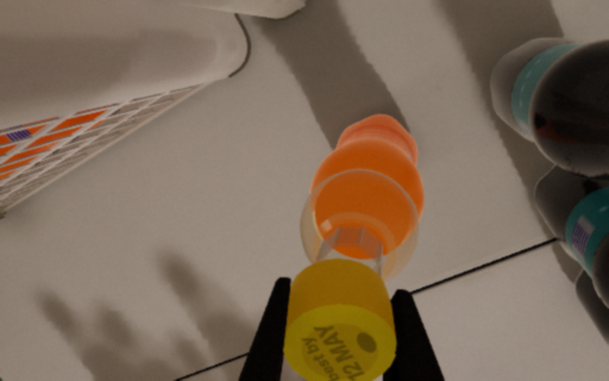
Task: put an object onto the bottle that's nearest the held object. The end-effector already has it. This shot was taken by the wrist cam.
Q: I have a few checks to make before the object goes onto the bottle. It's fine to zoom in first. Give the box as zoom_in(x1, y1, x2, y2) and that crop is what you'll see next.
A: zoom_in(240, 181, 440, 381)
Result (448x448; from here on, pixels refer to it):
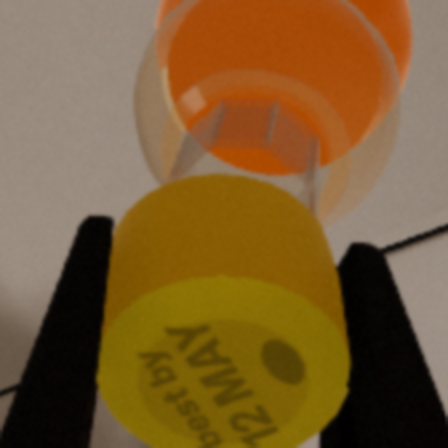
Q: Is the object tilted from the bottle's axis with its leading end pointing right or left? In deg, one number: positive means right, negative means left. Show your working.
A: Leading end at (218, 265)
10 mm back along its center line: (220, 323)
If it were straight, that would be at (206, 312)
The difference has a component of 16.3 px right
At about 8.82 px/mm, that's 16.3 / 8.82 = 1.8 mm
Its rear end leans asin(1.8 / 10) = 10° that way, so its leading end points left
=> -10
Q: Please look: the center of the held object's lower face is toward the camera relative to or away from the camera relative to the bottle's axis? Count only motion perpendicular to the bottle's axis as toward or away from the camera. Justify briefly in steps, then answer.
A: Leading end at (218, 265), bottle at (241, 205)
Gap along the axis ≈ 25.3 mm
Pushed straight on, it lands at (242, 172)
Its miss has a component of 32.6 px toward the camera
Scale that way ≈ 5.98 px/mm
Offset = 32.6 / 5.98 = 5.5 mm
=> toward
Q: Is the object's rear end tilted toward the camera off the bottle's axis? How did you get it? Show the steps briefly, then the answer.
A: Leading end at (218, 265)
10 mm back along its center line: (220, 323)
If it were straight, that would be at (206, 312)
The difference has a component of 8.0 px away from the camera
At about 7.31 px/mm, that's 8.0 / 7.31 = 1.1 mm
Its rear end leans asin(1.1 / 10) = 6° that way, so its leading end points toward the camera
=> no
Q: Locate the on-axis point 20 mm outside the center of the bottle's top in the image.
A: (223, 280)
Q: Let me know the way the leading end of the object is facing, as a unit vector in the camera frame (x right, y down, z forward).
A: [0.04, -0.45, 0.89]
